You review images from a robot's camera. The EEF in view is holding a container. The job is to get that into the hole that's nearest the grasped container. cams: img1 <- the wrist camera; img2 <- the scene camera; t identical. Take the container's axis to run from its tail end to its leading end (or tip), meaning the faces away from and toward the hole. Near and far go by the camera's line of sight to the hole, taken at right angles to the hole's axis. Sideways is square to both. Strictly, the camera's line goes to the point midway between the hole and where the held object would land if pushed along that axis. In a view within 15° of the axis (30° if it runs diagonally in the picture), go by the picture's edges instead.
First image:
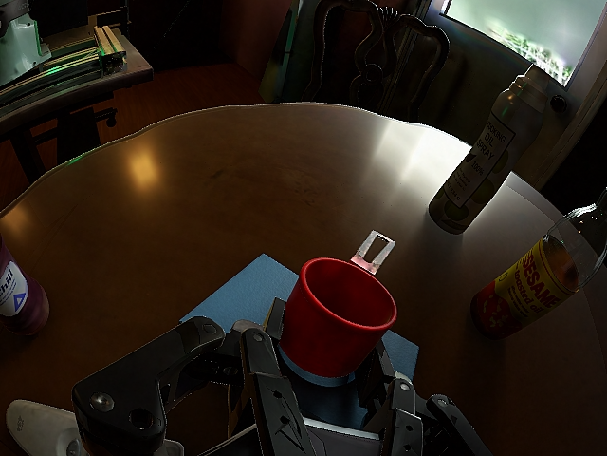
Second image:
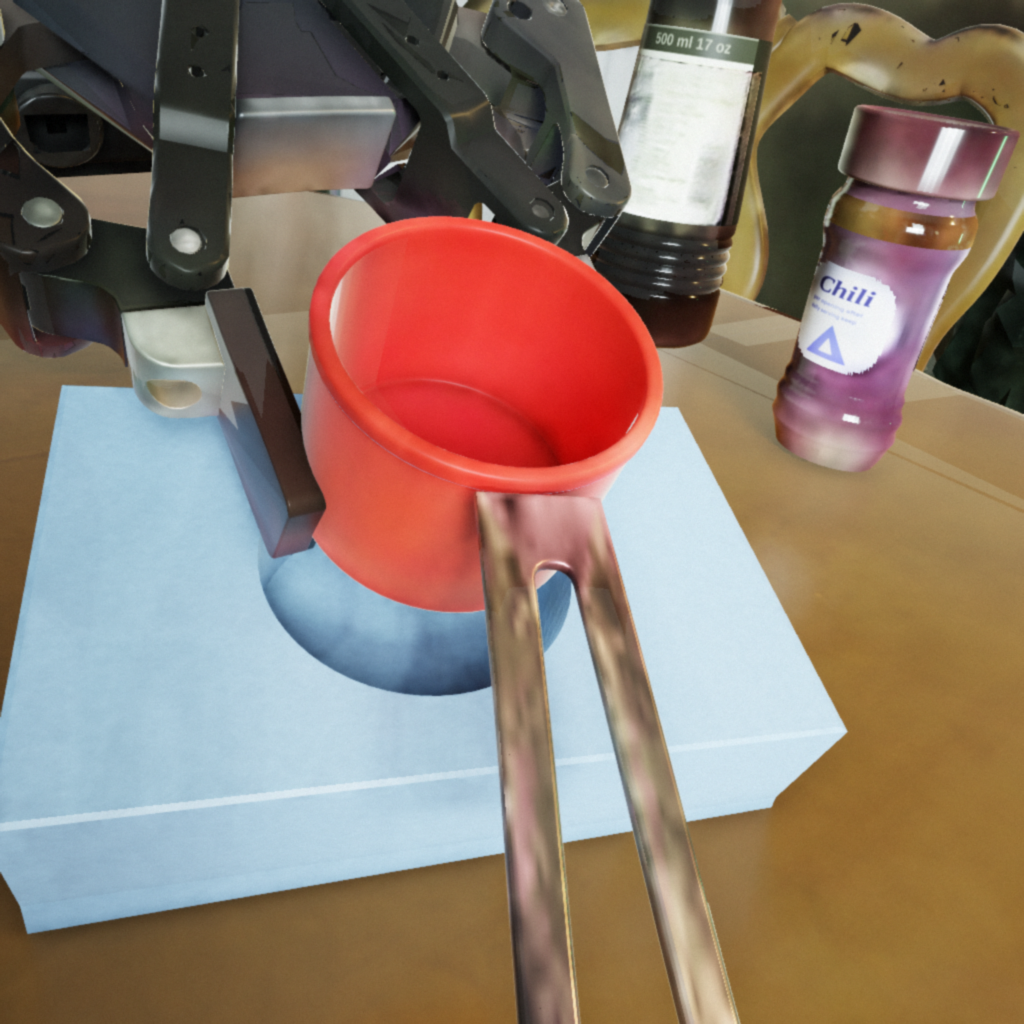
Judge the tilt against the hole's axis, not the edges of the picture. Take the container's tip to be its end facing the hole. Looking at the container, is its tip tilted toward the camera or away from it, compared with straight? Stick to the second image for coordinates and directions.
away
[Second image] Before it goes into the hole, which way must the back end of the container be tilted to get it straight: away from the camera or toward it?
The back end must be tilted 7.4° away from the camera.
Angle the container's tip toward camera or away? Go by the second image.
toward
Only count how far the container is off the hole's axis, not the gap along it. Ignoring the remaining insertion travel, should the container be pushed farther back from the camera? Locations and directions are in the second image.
No.
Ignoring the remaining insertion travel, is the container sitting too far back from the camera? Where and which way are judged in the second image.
Yes.
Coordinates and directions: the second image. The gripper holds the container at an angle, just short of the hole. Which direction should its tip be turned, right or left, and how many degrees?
Right, 3.6 degrees
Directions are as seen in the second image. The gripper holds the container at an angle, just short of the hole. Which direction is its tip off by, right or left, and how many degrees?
Left, 3.6 degrees
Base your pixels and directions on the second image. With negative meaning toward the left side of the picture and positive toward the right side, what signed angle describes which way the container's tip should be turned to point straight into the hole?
+3.6°
